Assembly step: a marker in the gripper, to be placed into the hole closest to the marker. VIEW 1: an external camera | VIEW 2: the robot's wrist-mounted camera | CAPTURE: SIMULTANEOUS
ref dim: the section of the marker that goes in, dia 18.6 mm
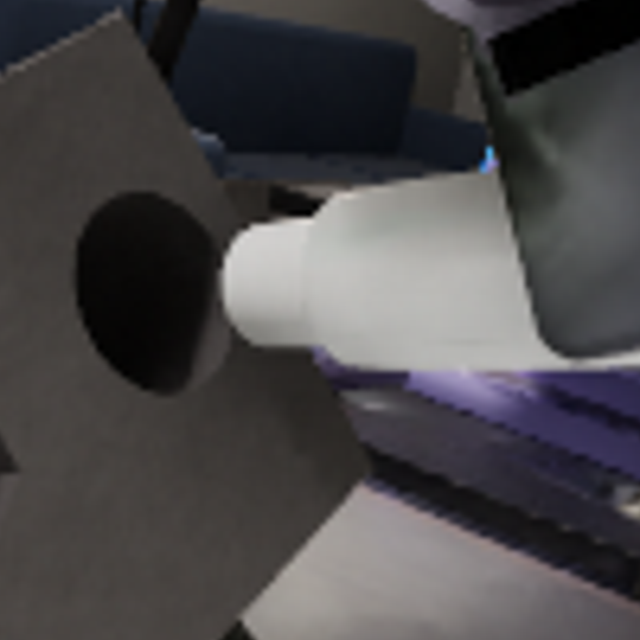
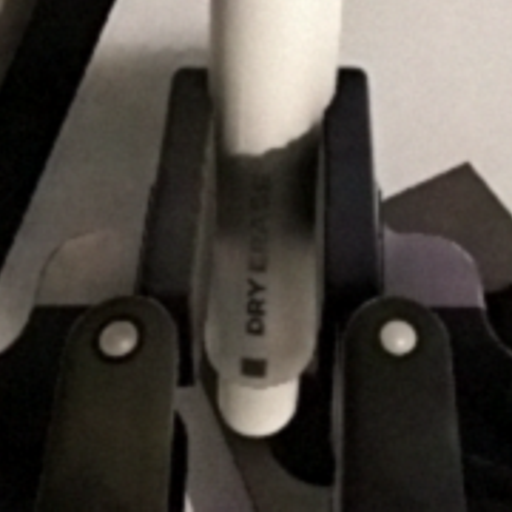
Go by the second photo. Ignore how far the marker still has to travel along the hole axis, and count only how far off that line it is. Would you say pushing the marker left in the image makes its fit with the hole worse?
Yes

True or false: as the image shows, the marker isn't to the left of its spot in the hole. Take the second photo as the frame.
False

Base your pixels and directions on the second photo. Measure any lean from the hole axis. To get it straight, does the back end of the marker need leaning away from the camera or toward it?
Toward the camera

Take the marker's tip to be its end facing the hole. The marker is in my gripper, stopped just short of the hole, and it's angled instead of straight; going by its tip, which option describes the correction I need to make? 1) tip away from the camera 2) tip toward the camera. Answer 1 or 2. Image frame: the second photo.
1
